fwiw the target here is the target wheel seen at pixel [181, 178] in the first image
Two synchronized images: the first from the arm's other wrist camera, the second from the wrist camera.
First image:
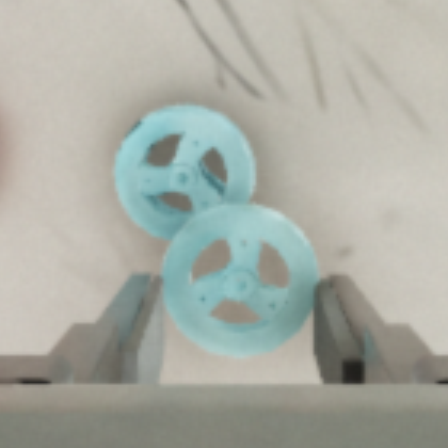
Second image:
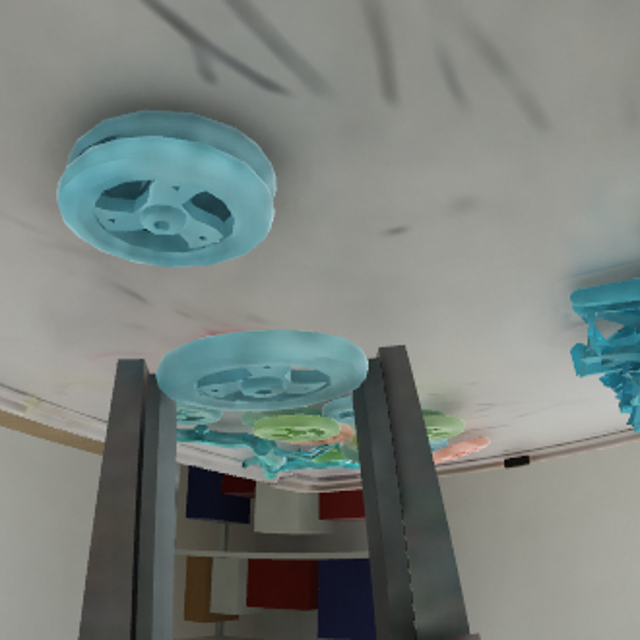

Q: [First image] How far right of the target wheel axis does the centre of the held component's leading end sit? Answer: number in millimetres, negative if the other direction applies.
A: 17
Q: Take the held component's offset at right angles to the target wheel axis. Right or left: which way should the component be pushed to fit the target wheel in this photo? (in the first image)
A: It should be pushed to the left.
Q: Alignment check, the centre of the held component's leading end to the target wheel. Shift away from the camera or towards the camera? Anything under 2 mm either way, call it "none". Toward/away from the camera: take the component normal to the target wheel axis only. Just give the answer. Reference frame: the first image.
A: Towards
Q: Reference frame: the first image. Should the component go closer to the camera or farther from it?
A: Closer
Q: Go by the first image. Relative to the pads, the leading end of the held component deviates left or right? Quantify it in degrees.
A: Can't tell exactly from this view: probably between 10° left and 20° right. I'd look again from closer, or from another side.
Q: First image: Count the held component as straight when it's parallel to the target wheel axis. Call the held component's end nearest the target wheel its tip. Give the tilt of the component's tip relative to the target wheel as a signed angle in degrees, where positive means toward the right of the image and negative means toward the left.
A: -4°
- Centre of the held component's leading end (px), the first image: (239, 274)
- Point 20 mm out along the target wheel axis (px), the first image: (166, 211)
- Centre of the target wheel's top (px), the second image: (162, 225)
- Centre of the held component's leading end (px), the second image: (261, 359)
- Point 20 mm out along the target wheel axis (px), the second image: (147, 364)
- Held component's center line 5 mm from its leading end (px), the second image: (263, 392)
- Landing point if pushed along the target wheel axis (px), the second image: (263, 272)
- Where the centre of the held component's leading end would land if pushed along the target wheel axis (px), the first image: (244, 245)
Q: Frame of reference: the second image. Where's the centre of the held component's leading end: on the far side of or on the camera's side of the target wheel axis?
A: Far side
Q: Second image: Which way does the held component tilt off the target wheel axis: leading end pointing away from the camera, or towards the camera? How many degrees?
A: 0°
